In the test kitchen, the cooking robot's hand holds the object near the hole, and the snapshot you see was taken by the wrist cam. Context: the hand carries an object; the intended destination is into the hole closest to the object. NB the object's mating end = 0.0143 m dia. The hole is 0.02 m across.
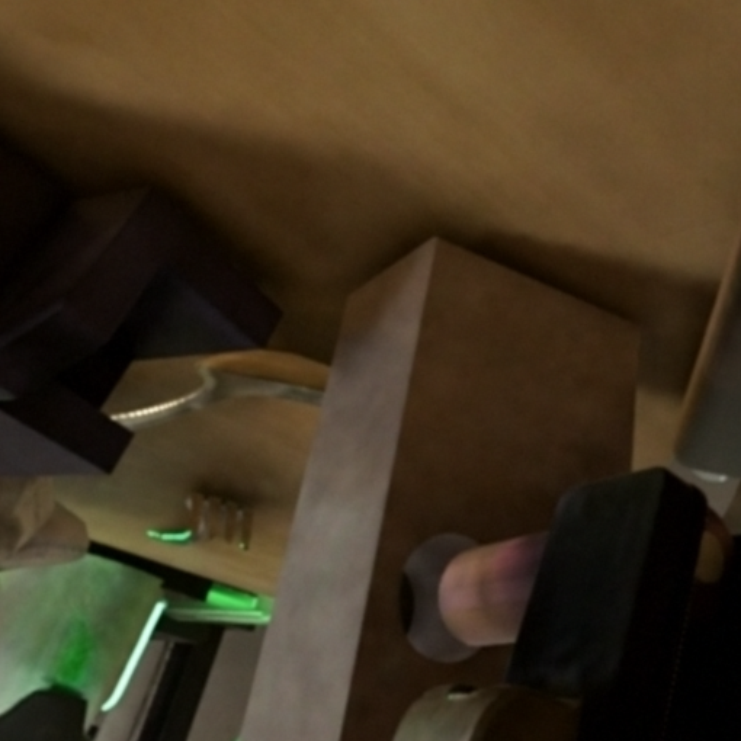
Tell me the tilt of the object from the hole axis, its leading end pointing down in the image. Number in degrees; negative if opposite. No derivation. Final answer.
1
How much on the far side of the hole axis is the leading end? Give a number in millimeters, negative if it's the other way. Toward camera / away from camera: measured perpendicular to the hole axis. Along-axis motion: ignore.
-2
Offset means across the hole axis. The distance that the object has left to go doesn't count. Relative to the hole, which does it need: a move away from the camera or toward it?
away
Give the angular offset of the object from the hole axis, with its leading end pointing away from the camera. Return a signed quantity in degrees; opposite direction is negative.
0
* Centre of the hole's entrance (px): (450, 596)
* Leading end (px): (475, 596)
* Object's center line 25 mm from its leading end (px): (573, 579)
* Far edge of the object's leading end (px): (512, 591)
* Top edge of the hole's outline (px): (447, 533)
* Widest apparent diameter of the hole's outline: 129 px
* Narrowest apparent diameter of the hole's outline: 103 px
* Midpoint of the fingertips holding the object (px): (678, 524)
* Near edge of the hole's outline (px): (396, 603)
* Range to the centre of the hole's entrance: 16.2 cm
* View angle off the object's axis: 33°
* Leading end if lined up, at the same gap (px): (487, 591)
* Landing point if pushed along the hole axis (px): (439, 601)
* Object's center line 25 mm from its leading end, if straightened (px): (574, 583)
